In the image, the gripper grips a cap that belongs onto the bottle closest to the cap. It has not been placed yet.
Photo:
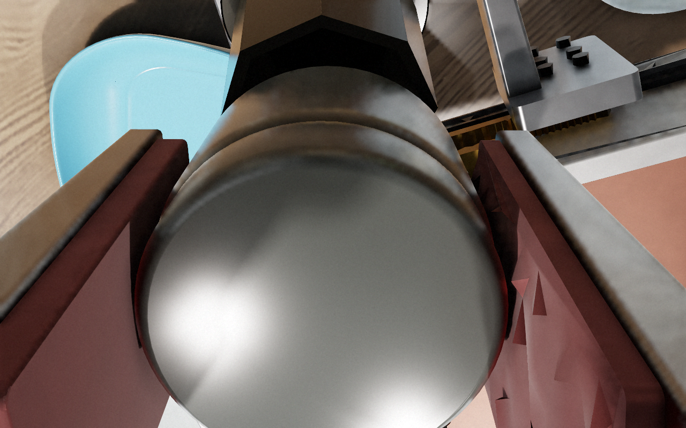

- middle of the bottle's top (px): [328, 113]
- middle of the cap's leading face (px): [329, 201]
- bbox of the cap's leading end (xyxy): [195, 65, 464, 316]
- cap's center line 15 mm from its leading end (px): [325, 261]
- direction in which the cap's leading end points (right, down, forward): [0.01, -0.40, 0.92]
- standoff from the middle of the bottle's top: 0.89 cm
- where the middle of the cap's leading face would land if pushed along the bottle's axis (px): [328, 151]
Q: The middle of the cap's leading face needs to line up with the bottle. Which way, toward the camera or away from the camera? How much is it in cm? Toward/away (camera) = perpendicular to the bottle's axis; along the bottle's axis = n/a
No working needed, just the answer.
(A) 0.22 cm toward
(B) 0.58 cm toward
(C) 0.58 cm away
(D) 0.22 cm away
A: B
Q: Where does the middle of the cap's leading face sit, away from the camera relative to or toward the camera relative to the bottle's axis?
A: away
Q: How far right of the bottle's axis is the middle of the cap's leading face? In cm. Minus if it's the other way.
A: -0.03
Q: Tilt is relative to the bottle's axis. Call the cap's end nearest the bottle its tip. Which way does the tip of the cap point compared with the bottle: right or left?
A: Right
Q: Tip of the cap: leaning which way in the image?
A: Right
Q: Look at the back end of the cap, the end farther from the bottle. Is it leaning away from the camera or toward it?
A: Toward it
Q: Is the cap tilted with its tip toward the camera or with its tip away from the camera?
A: It's tilted 22° with its tip away from the camera.
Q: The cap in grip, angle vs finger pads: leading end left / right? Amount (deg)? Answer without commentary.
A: 0°
